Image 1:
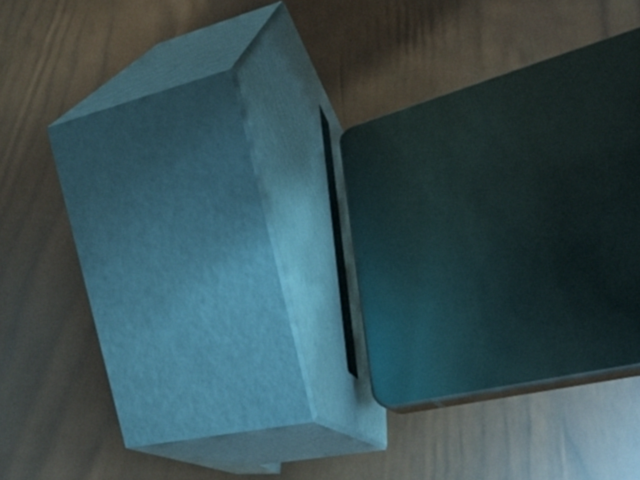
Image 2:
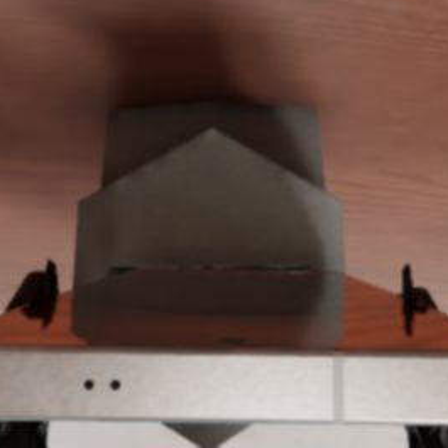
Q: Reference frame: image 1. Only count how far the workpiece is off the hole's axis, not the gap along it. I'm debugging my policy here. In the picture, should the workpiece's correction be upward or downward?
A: Upward
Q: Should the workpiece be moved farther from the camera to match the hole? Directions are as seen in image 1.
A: Yes
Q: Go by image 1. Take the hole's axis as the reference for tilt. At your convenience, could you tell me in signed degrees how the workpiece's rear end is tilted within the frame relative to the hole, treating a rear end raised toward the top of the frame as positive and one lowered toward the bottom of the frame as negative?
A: +3°
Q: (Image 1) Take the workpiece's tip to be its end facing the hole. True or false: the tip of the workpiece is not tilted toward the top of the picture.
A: True
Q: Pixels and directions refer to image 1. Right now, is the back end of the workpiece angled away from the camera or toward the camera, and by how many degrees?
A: Toward the camera, 4 degrees
